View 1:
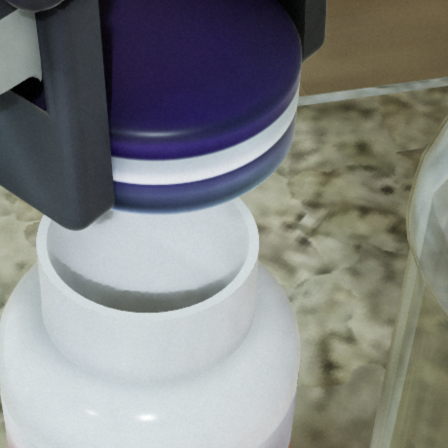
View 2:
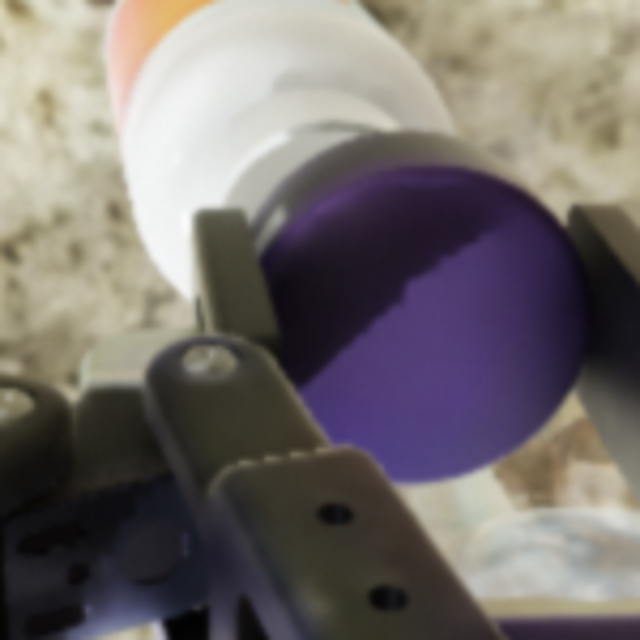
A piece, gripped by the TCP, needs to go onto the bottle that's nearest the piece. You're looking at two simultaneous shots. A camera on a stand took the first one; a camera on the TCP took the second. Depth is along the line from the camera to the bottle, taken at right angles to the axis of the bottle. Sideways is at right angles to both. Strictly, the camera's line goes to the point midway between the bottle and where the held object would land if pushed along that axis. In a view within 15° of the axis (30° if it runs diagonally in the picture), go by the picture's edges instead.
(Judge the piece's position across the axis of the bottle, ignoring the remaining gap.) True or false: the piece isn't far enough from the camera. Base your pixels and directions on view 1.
False

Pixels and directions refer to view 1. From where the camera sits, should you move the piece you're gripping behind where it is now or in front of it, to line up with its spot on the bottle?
In front

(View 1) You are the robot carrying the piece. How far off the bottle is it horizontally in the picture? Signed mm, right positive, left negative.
+1.5 mm

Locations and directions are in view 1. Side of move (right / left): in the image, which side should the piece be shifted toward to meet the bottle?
Left
